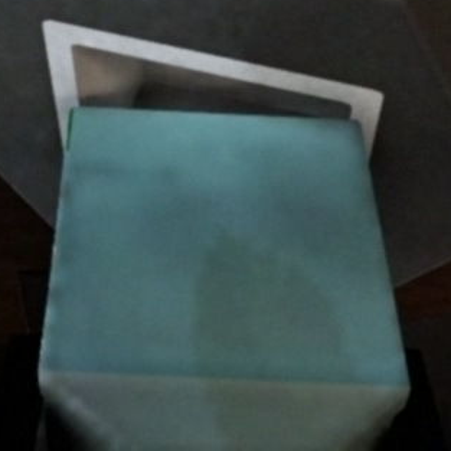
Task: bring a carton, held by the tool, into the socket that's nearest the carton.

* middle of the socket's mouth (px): (207, 158)
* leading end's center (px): (209, 206)
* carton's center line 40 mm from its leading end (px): (210, 394)
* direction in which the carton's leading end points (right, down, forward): [-0.03, -0.68, 0.73]
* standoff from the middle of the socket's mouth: 10.4 mm
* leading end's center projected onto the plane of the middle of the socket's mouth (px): (222, 163)
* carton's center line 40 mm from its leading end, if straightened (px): (146, 403)
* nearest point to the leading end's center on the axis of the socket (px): (193, 201)
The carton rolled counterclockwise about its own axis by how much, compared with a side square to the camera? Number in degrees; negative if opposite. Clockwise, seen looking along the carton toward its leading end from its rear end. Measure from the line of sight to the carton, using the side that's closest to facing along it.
-3
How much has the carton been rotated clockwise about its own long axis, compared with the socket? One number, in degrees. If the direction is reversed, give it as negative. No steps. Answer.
1
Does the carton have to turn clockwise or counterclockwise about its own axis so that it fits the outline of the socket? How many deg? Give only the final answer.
counterclockwise, 1°
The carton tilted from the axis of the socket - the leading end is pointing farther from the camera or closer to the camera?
farther
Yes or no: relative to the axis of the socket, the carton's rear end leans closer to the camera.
yes
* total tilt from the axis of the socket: 17°
